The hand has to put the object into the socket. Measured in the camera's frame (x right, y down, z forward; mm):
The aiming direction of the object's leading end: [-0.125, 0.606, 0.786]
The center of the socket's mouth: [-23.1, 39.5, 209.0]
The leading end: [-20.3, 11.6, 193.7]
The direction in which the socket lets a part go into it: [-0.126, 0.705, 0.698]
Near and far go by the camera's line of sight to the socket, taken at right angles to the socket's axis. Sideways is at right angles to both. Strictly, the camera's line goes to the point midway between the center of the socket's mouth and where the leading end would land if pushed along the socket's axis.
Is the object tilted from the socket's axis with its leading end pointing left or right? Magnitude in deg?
0 degrees

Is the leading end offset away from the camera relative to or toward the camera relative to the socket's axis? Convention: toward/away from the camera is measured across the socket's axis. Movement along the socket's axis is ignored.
away

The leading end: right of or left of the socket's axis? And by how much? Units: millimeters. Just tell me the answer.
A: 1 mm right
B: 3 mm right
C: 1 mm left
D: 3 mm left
C

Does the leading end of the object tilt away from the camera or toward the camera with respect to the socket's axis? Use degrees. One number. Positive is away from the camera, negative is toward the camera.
8
